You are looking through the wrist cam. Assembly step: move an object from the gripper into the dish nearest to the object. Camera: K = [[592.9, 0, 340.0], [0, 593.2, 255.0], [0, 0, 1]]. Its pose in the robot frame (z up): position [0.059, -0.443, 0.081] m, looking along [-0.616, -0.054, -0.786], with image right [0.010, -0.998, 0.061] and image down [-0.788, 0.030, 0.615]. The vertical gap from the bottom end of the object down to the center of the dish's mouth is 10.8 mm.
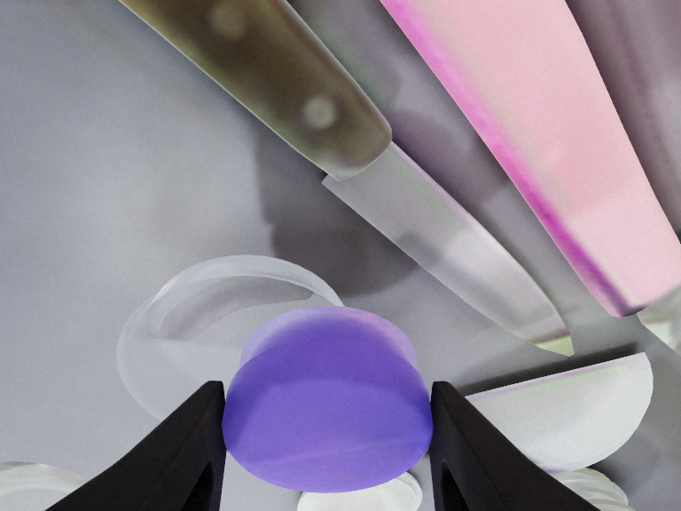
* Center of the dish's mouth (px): (247,367)
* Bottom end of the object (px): (328,366)
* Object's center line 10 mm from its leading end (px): (328,405)
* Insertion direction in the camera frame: [-0.06, -0.62, 0.79]
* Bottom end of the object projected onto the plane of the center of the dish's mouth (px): (326,330)
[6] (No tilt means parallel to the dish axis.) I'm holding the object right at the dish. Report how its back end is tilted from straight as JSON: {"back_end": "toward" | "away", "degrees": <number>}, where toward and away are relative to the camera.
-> {"back_end": "away", "degrees": 3}
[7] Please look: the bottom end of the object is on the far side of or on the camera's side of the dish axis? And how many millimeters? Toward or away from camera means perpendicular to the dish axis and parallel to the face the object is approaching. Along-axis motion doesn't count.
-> 13 mm to the camera's side
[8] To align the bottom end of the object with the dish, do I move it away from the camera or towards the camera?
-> Away
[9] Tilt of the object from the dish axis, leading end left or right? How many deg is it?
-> 3° right
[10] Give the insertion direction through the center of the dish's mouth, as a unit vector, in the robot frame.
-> [0.00, 0.00, -1.00]
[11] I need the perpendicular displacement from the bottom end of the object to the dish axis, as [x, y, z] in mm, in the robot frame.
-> [-11.4, 19.0, 0.0]
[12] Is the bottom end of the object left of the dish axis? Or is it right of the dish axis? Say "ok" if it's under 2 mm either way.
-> Right
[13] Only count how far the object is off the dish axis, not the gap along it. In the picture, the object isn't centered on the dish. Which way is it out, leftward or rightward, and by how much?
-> Rightward, 18 mm
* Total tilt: 4°
